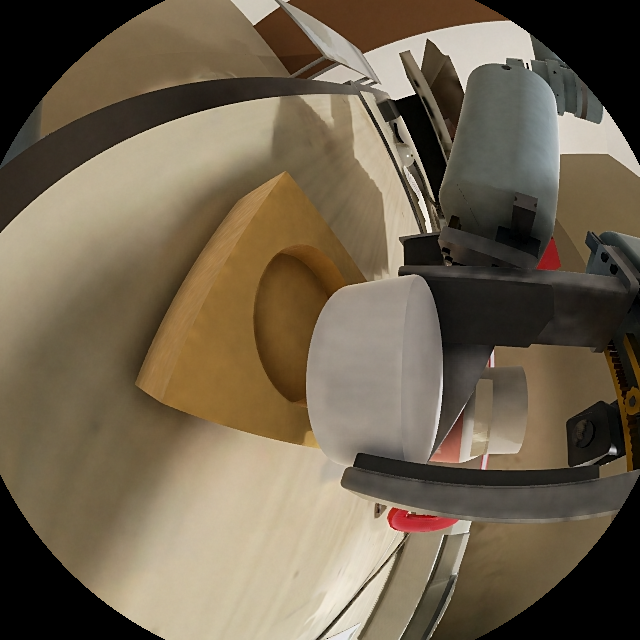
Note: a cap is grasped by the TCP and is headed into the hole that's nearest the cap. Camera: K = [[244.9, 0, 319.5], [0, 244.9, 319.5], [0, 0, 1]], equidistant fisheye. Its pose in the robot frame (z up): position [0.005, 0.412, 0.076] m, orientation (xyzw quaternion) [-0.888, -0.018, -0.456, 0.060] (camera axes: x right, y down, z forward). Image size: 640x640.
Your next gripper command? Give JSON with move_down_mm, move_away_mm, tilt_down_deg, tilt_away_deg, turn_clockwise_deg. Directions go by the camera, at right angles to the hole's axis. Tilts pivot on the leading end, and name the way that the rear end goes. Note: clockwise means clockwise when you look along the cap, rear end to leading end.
{"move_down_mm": -16.3, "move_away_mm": 1.2, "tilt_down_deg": 0, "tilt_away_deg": 0, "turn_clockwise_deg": 0}

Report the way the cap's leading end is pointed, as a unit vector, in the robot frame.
[0.01, 0.00, -1.00]

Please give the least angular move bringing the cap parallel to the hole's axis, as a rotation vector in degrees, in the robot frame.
[0, 0, 0]
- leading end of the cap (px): (363, 375)
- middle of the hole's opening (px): (318, 324)
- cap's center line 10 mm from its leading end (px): (395, 376)
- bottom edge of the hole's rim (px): (320, 406)
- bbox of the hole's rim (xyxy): [253, 244, 355, 407]
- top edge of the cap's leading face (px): (360, 287)
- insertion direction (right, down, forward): [-0.81, 0.09, 0.58]
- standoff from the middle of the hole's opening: 0.017 m
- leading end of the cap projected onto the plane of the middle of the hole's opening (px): (317, 374)
